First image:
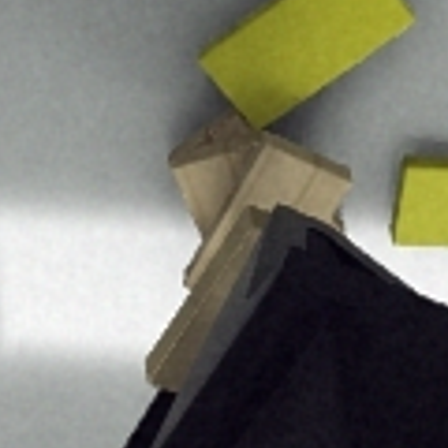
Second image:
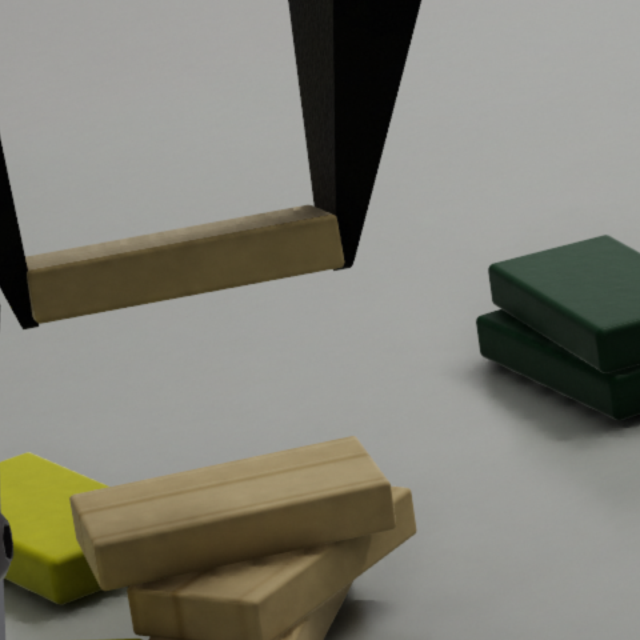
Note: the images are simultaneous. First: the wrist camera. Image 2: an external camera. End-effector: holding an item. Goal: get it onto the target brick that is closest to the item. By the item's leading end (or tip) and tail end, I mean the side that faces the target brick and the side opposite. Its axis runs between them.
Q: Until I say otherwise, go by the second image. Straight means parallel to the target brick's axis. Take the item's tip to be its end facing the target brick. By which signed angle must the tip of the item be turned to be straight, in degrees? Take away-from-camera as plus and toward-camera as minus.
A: +12°

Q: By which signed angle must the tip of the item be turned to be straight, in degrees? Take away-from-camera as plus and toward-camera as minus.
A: +12°

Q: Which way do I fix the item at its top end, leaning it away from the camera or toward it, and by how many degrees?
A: Toward the camera, 12°

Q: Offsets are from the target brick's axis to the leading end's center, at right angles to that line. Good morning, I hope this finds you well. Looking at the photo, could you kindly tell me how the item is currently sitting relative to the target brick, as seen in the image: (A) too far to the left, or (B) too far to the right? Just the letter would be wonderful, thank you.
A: A

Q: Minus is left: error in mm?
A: -2 mm

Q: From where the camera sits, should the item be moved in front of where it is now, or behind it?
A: behind
